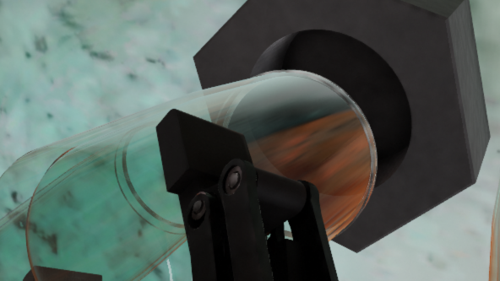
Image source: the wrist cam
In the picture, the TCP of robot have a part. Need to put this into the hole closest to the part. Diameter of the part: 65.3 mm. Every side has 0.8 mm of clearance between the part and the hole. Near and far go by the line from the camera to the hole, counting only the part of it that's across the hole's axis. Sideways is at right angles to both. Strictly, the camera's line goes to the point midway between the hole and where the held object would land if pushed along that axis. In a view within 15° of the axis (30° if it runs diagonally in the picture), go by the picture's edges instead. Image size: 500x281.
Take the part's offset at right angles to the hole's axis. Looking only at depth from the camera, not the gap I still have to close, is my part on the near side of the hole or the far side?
It's on the far side.

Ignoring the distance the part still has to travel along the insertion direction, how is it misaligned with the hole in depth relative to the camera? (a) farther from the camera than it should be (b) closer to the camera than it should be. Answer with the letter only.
a

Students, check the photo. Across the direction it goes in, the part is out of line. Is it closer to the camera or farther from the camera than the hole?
Farther

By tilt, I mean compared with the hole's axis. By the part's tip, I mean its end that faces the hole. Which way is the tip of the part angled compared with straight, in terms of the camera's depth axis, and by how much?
Away from the camera, 8.4°

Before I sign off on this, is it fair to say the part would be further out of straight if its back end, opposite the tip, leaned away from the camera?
No

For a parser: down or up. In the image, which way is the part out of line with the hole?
down

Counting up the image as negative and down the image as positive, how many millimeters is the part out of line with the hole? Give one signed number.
+2.8 mm

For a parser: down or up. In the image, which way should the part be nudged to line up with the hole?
up

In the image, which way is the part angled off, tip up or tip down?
Tip down
